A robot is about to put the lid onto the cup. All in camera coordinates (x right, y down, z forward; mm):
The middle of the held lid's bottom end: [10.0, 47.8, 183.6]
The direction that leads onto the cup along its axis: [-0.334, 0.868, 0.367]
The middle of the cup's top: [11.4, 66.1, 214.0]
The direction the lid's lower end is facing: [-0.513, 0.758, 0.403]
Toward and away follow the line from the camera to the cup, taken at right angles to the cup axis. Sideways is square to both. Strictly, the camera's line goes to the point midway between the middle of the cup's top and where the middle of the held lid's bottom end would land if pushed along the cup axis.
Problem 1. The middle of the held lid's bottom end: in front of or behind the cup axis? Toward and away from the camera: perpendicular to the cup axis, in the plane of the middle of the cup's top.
in front
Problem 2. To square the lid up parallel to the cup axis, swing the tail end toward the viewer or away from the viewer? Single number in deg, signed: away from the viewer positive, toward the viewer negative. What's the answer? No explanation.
1
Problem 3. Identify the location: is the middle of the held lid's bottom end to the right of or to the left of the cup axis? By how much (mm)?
4 mm left
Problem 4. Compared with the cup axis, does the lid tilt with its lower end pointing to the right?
no
